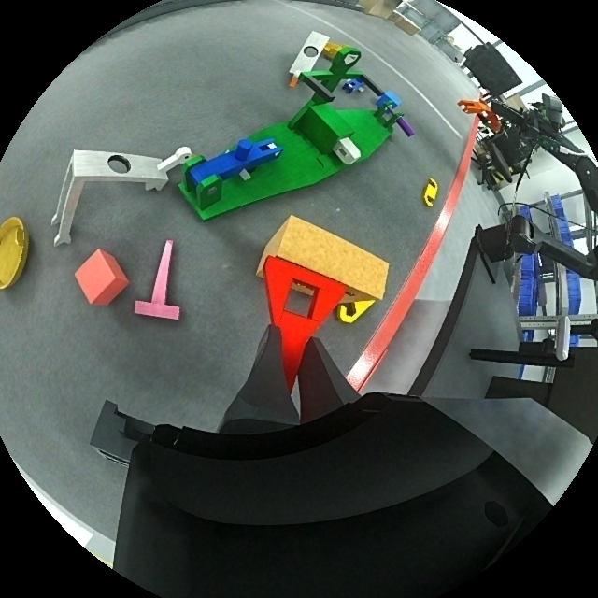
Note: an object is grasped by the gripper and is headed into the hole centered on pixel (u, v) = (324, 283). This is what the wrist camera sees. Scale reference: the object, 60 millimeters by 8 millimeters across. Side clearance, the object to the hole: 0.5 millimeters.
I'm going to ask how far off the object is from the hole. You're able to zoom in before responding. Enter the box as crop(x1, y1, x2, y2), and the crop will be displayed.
crop(200, 190, 410, 400)
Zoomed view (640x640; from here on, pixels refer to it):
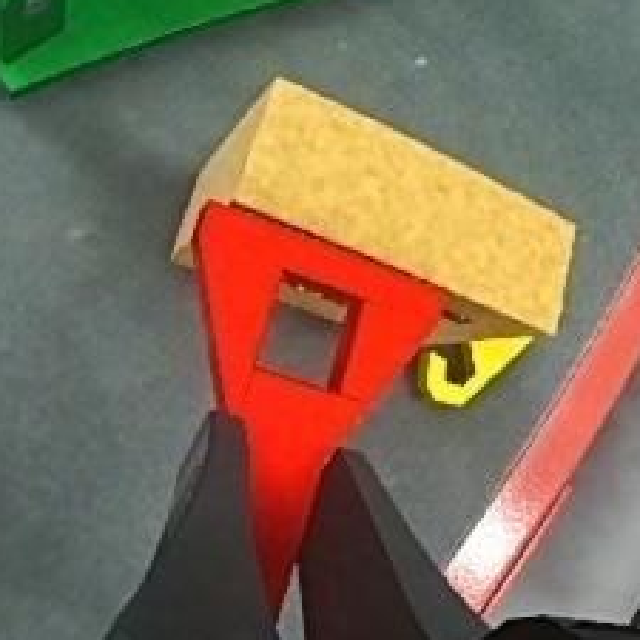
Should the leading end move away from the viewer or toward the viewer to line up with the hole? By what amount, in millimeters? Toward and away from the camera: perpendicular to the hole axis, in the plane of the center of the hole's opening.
Unclear from this view: probably between 23.0 mm away and 36.0 mm away. I'd look again from closer, or from another side.
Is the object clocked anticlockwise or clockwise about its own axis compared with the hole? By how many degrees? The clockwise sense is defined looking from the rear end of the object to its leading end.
0.5 degrees anticlockwise
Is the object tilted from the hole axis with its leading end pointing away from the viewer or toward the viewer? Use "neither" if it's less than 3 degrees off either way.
neither
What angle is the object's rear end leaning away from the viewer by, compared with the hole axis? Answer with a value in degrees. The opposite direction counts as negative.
-0.1
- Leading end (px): [329, 249]
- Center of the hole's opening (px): [379, 287]
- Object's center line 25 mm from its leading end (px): [298, 355]
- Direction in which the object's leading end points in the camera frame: [0.27, -0.95, 0.16]
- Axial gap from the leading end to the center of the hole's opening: 3.4 mm
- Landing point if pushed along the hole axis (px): [333, 236]
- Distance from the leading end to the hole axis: 35.3 mm
